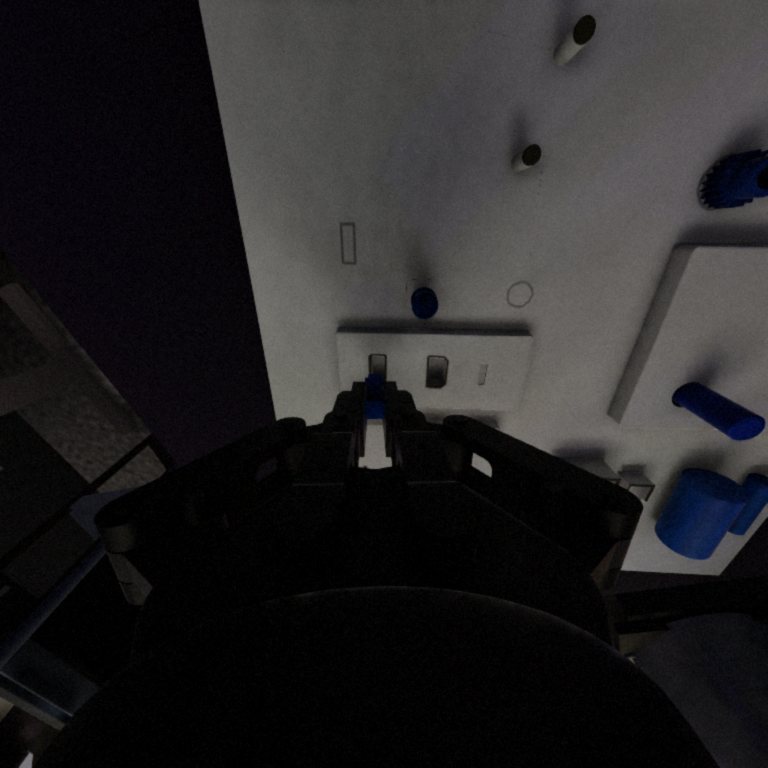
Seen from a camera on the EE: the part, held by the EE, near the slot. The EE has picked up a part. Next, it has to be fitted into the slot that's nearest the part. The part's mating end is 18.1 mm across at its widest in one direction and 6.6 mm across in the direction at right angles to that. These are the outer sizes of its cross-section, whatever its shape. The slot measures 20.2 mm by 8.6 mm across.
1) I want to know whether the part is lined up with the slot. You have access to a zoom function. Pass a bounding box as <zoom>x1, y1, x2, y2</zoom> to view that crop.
<zoom>340, 330, 440, 430</zoom>
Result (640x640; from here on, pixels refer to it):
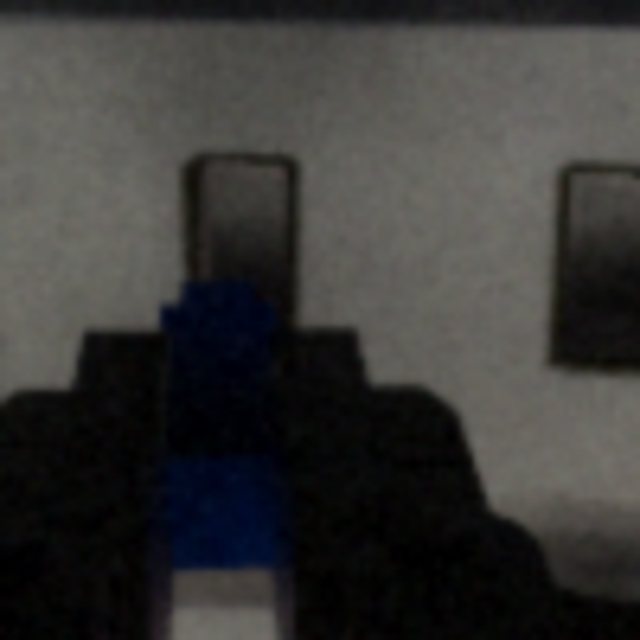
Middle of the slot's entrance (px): (242, 260)
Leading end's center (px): (224, 374)
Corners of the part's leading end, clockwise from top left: (179, 281), (254, 276), (267, 463), (195, 468)
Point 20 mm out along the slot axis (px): (226, 353)
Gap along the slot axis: 23.8 mm
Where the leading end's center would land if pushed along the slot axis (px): (243, 261)
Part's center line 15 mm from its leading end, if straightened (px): (210, 461)
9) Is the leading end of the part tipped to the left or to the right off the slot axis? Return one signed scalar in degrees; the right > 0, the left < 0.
-4.7
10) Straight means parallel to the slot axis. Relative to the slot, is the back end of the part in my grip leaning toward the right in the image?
Yes
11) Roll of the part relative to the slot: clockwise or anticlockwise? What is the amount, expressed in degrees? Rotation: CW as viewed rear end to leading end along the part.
Anticlockwise, 3.3°
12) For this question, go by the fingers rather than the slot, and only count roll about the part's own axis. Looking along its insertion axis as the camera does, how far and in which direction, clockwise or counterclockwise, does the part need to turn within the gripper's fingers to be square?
It needs to turn 3.4° clockwise in the fingers.
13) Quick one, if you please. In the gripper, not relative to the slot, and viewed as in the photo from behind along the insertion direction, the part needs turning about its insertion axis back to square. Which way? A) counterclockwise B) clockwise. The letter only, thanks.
B
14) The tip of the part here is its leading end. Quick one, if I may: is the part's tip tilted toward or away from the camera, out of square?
Away
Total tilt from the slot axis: 6.8°
